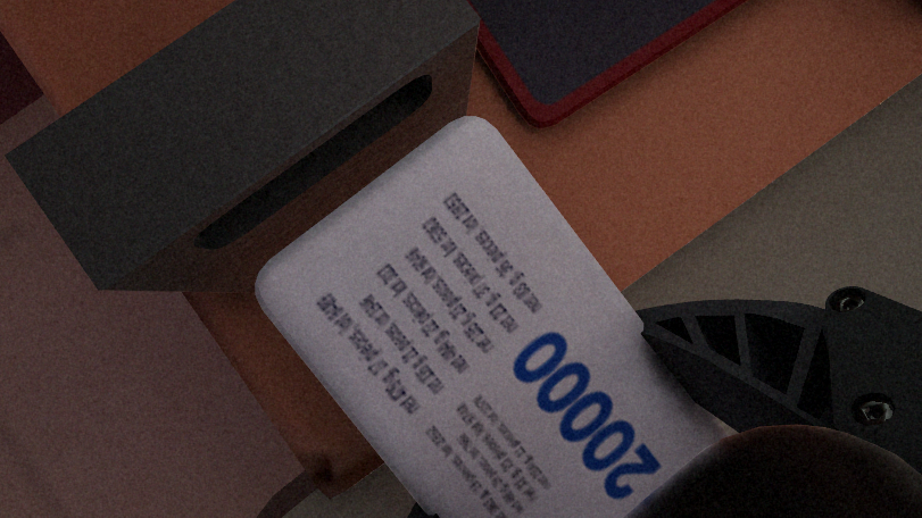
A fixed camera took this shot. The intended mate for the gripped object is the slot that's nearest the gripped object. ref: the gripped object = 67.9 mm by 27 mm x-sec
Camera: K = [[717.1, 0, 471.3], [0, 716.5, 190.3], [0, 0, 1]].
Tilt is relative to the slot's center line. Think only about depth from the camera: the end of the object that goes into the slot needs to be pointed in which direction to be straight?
Away from the camera
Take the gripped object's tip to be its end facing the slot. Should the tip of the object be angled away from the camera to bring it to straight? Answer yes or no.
yes
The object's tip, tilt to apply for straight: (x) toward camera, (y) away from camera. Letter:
y
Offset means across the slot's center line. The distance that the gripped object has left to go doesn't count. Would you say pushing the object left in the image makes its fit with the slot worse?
No
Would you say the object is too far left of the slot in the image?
No
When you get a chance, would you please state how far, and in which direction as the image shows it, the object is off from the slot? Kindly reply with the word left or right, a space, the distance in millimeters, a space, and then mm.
right 4 mm
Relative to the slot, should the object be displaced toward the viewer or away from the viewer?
Away from the viewer
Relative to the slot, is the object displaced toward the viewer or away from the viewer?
Toward the viewer
